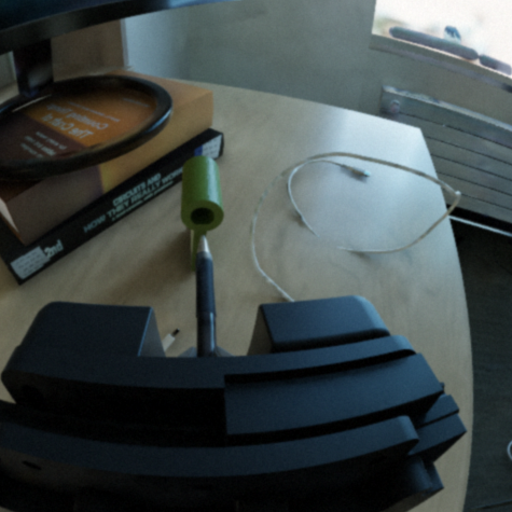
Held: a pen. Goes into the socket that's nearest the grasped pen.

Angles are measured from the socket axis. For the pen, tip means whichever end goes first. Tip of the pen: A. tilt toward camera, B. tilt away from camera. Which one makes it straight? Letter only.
B

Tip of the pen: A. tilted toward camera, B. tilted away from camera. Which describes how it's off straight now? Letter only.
A

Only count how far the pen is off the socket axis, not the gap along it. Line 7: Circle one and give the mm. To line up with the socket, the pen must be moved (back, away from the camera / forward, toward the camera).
Forward, toward the camera, 9.9 mm
